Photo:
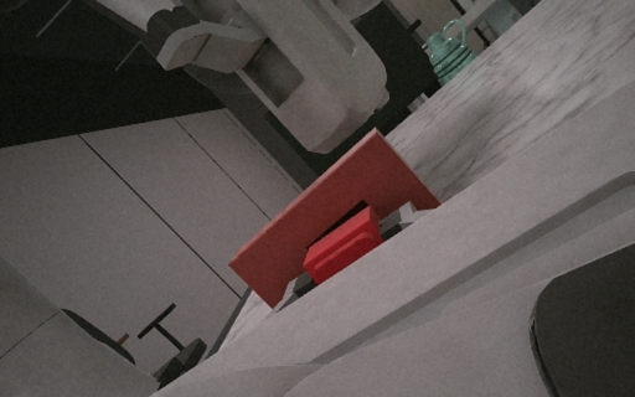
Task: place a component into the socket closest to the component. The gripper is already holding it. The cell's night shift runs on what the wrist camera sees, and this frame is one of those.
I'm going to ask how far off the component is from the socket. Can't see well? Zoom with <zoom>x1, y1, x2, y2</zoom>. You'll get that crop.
<zoom>300, 170, 500, 370</zoom>
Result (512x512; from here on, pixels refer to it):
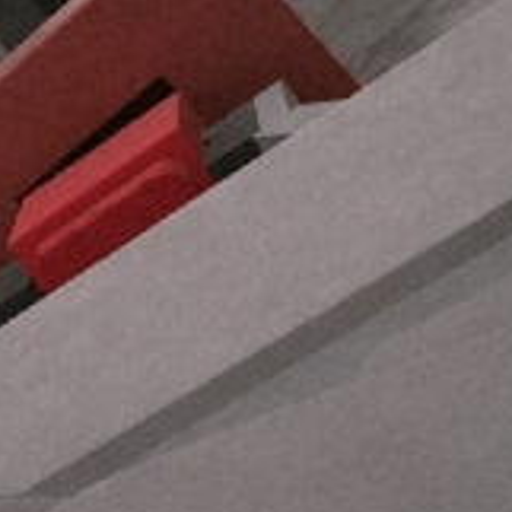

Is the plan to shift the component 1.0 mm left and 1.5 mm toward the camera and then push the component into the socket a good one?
Not yet. Twist the component 5 deg counterclockwise, as seen from its rear end. Then make that move, and push it straight in.

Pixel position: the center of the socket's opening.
[152, 209]

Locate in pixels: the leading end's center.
[158, 220]

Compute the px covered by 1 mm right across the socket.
6.1

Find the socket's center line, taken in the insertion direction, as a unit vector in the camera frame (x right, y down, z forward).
[0.11, -0.25, 0.96]

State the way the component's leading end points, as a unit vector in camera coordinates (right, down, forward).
[0.12, -0.26, 0.96]

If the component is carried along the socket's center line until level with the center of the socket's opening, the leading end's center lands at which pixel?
[158, 218]
